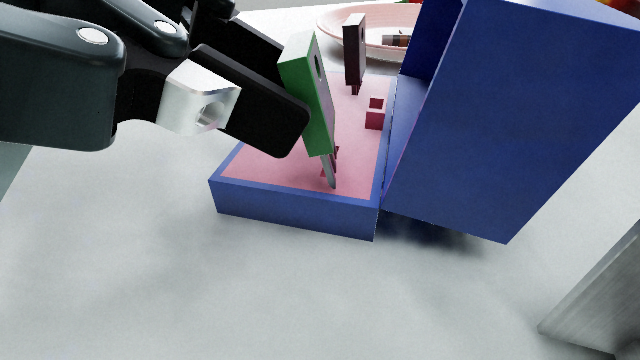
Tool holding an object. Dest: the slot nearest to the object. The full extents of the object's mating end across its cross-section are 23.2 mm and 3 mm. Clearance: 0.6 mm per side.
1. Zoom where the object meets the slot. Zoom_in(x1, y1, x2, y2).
zoom_in(190, 0, 450, 260)
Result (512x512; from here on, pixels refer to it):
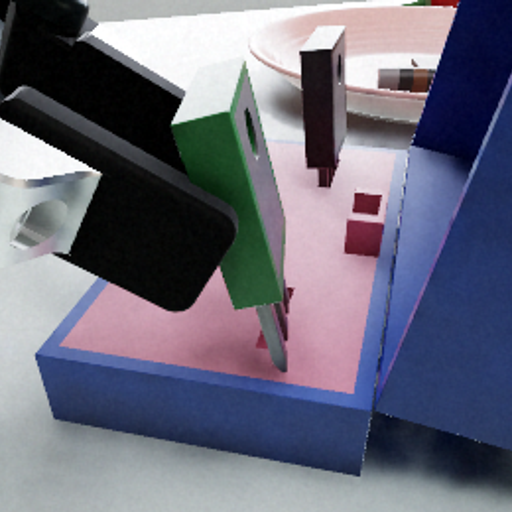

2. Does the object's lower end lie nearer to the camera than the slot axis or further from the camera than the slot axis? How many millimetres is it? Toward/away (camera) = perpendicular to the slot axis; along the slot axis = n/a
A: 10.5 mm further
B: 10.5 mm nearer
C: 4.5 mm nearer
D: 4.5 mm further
B

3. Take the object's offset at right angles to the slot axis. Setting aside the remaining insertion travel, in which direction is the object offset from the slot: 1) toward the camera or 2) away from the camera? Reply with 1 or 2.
1

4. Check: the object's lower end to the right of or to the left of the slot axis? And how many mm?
2.3 mm right

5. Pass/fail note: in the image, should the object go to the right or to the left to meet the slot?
To the left

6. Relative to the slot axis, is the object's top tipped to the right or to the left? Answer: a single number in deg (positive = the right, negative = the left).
-15

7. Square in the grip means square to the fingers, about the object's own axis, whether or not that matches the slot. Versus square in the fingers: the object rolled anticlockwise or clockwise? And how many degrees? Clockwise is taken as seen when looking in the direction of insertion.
2° anticlockwise

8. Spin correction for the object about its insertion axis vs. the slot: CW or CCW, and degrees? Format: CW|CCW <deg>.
CW 10

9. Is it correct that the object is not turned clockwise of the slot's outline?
Yes

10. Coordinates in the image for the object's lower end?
(285, 340)

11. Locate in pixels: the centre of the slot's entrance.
(275, 316)

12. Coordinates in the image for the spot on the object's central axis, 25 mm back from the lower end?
(256, 240)

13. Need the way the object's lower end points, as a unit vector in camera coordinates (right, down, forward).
[0.25, 0.75, 0.61]

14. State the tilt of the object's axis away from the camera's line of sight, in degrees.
53

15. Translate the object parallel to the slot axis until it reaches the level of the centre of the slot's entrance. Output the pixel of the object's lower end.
(285, 344)

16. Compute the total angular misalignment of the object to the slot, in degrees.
15
